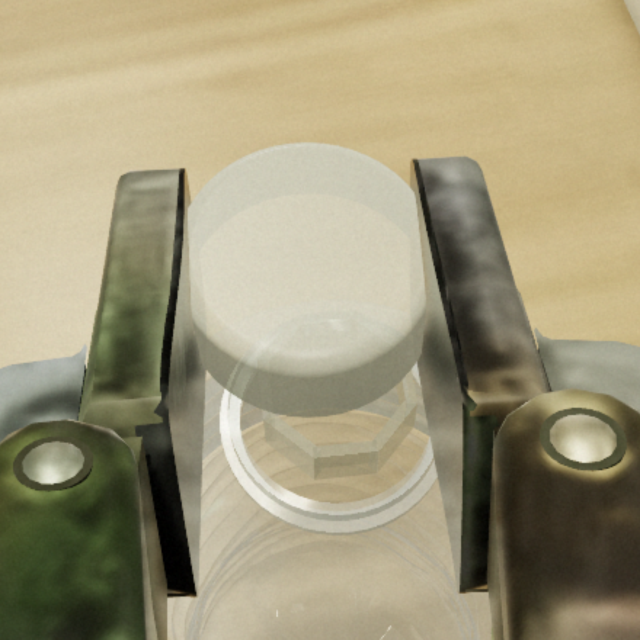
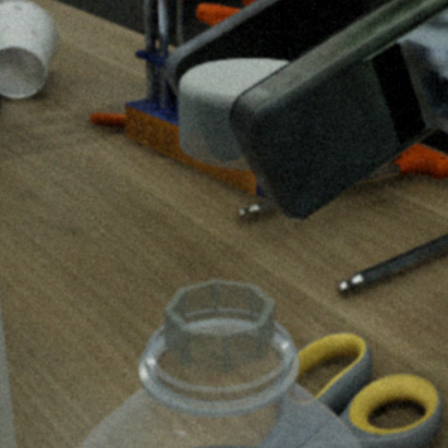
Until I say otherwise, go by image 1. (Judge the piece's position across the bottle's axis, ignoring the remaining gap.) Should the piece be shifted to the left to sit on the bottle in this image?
No
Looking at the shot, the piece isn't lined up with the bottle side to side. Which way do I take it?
Right
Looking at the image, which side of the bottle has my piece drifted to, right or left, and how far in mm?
Left, 3.0 mm
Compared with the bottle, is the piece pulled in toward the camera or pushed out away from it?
Pulled in
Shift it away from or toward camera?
Away
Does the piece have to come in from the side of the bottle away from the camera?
No
